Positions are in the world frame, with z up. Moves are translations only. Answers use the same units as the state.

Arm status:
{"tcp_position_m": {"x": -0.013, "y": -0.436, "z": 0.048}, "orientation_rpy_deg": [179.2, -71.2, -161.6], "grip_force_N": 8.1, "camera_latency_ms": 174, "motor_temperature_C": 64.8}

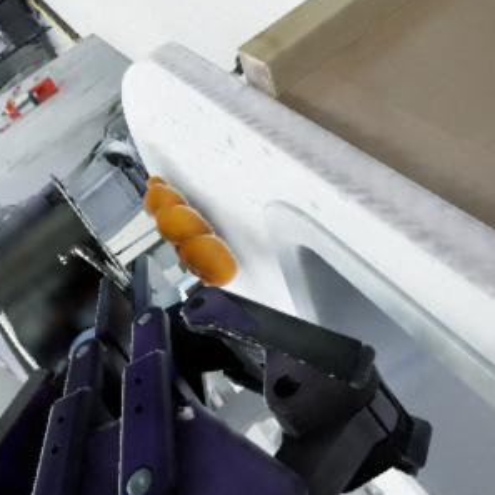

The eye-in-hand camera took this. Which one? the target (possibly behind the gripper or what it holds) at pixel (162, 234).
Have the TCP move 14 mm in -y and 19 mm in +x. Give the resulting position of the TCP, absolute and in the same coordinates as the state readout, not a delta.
{"x": 0.006, "y": -0.450, "z": 0.048}
